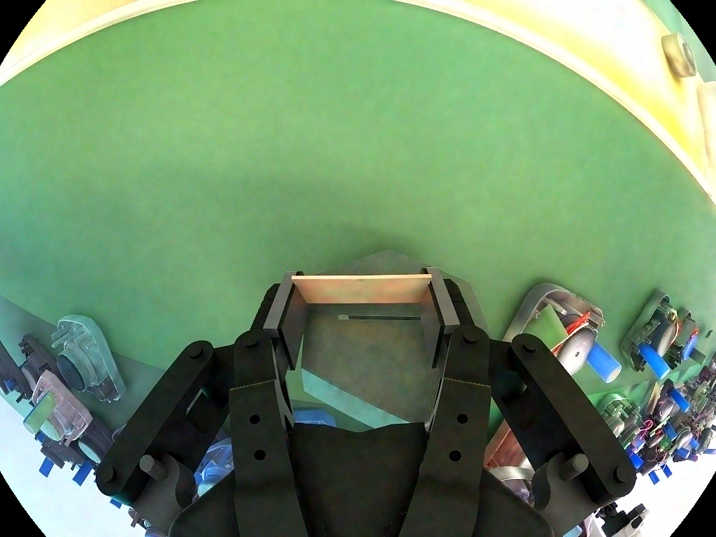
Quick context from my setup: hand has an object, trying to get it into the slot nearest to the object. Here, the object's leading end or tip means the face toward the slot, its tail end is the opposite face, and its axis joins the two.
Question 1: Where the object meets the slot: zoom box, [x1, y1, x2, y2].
[150, 140, 500, 490]
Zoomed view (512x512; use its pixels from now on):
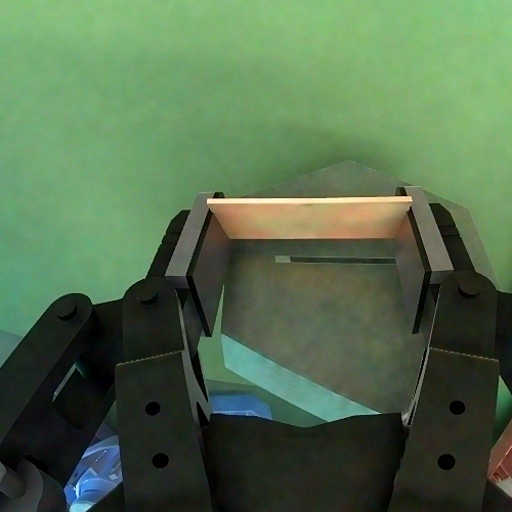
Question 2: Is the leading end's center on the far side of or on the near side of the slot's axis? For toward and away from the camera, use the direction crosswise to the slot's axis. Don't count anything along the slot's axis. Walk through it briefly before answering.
Leading end at (310, 237), slot at (369, 260)
Gap along the axis ≈ 11.7 mm
Pushed straight in, it lands at (306, 261)
Its miss has a component of 16.7 px to the near side
Scale that way ≈ 2.39 px/mm
Offset = 16.7 / 2.39 = 7.0 mm
Answer: near side
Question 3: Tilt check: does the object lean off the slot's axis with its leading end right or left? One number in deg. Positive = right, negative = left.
+5
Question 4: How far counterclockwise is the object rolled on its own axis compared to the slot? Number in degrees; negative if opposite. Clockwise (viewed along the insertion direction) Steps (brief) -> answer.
Across its leading end, its midline runs from (227, 237) to (396, 235)
Matched to the slot, that would run from (227, 242) to (396, 230)
So it's rolled about 4° clockwise
Answer: -4
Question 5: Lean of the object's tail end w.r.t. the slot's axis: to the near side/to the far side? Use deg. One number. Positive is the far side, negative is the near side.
-23
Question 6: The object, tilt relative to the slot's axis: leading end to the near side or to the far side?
far side
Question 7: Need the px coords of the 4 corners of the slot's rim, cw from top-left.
(289, 256), (441, 258), (443, 263), (290, 262)
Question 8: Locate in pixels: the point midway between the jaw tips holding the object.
(310, 223)
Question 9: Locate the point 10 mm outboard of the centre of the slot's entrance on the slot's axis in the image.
(376, 241)
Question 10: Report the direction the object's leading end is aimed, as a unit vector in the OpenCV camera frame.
[0.08, 0.46, 0.89]
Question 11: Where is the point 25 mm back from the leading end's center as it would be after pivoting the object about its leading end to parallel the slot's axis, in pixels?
(322, 174)
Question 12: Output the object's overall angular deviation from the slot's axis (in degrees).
23 deg
